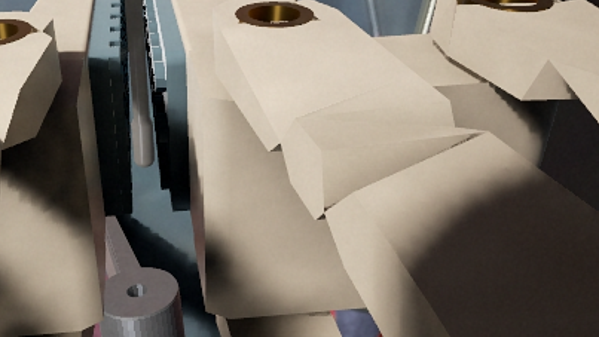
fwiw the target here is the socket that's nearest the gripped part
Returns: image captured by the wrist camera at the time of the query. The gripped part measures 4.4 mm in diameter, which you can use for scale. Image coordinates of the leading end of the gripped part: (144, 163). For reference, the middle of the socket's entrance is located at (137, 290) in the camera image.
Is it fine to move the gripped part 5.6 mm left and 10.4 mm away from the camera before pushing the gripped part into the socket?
No. Swing the gripped part's tail end 3° left and 5° away from the camera, pivoting on its leading end. Then make that move, and slide it straight in.
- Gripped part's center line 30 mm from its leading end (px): (134, 20)
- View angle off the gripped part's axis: 64°
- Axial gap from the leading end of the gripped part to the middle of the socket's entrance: 35.2 mm
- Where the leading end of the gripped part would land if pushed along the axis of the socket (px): (165, 314)
